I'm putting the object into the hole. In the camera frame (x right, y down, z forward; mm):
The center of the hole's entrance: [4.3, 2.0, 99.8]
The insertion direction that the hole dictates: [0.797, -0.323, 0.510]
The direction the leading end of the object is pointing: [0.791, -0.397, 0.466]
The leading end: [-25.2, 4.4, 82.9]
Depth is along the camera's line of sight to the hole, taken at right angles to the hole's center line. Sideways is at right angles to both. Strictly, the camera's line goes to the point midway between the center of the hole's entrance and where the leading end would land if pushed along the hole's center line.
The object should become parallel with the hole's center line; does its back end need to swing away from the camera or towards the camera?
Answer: towards

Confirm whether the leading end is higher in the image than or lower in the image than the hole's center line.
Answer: higher

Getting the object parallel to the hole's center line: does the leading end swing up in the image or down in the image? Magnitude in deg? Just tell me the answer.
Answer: 4° down
